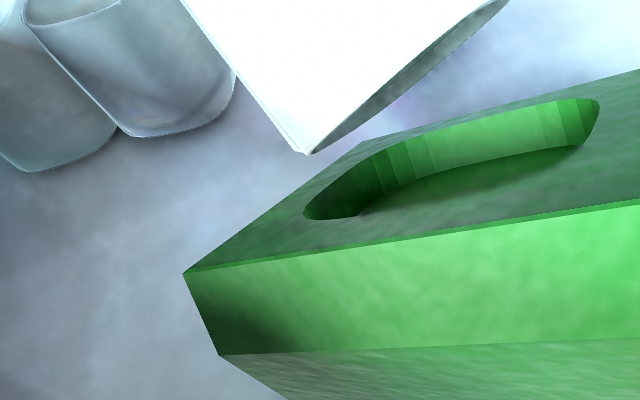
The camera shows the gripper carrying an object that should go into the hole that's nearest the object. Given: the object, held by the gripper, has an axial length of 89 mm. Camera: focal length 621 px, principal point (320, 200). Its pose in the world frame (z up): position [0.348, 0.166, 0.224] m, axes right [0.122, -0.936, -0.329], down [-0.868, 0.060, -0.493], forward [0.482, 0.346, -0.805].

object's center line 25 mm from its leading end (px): (363, 10)
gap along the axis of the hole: 21.9 mm
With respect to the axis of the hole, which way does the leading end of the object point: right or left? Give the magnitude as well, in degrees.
right, 20°
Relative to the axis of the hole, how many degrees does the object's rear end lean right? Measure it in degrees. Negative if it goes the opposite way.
-20
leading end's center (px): (413, 74)
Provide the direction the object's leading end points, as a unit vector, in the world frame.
[-0.61, -0.54, -0.58]
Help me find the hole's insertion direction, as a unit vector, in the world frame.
[-0.64, -0.19, -0.75]
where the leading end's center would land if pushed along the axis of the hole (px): (435, 141)
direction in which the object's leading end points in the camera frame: [0.62, 0.79, -0.02]
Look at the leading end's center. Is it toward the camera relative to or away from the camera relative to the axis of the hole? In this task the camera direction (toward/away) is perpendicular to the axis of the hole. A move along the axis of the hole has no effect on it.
away
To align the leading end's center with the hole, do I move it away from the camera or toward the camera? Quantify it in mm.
toward, 23.4 mm
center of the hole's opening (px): (448, 155)
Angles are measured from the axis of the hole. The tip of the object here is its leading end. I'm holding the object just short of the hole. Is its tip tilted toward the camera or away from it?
Toward the camera.
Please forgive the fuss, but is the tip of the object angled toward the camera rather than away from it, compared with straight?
Yes
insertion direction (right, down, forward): [0.35, 0.91, 0.23]
